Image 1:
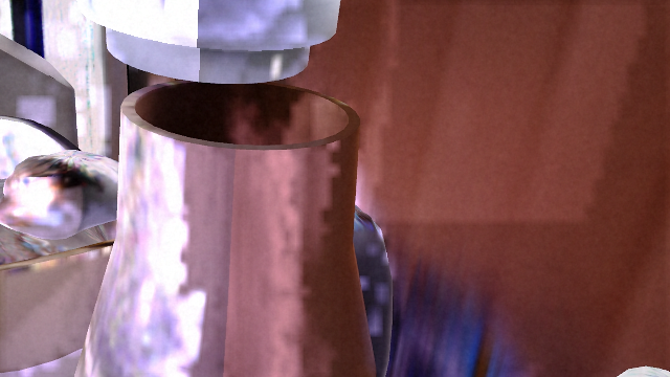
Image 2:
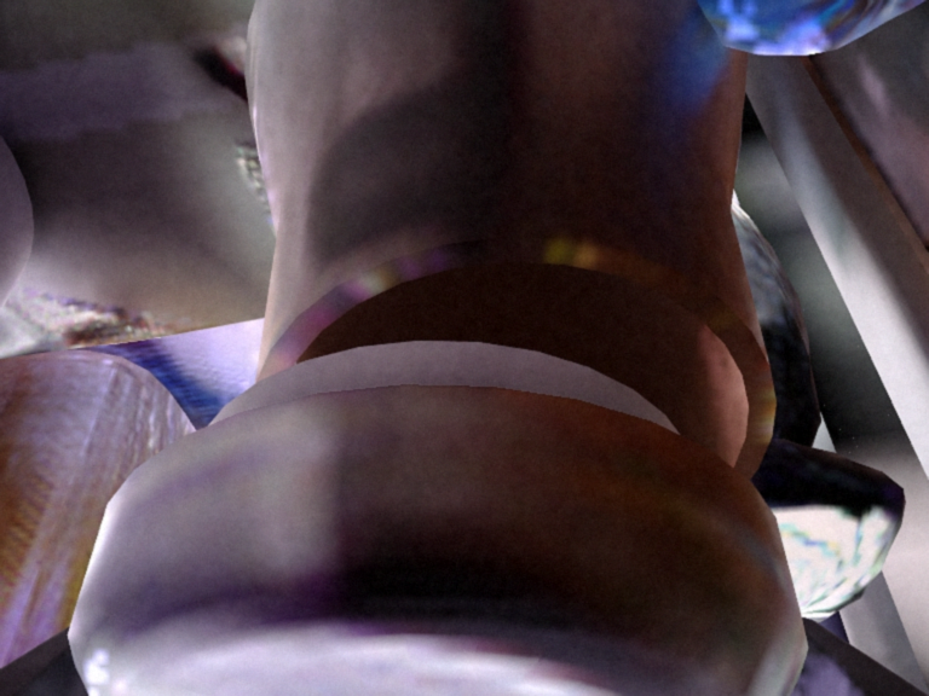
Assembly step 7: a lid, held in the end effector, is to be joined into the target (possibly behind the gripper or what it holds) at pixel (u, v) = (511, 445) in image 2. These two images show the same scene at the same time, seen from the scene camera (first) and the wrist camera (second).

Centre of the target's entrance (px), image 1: [244, 108]
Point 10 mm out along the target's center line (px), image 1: [245, 79]
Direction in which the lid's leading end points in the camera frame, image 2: [0.00, -0.75, 0.66]
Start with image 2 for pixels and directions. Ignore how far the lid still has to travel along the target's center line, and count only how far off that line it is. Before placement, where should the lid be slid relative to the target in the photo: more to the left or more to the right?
It should be slid more to the right.
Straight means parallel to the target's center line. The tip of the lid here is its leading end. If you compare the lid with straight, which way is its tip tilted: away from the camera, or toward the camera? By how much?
Toward the camera, 5.1 degrees
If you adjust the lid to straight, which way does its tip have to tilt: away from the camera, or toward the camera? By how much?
Away from the camera, 5.1 degrees
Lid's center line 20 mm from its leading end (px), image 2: [440, 650]
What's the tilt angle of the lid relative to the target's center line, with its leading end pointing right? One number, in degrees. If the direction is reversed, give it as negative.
0.2
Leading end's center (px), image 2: [443, 505]
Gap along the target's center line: 18.1 mm
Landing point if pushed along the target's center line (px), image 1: [209, 101]
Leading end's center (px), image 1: [210, 49]
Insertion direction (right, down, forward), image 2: [0.00, -0.69, 0.73]
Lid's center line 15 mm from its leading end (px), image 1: [212, 4]
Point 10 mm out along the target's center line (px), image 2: [513, 497]
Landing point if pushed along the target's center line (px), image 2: [446, 405]
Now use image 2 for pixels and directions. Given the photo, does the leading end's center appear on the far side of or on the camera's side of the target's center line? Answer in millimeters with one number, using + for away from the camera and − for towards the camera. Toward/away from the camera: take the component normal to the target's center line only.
-9.2
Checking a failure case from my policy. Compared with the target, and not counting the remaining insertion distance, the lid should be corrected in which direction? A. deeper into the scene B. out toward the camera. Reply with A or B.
A
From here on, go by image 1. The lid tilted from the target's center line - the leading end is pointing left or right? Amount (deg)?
Left, 1.2 degrees
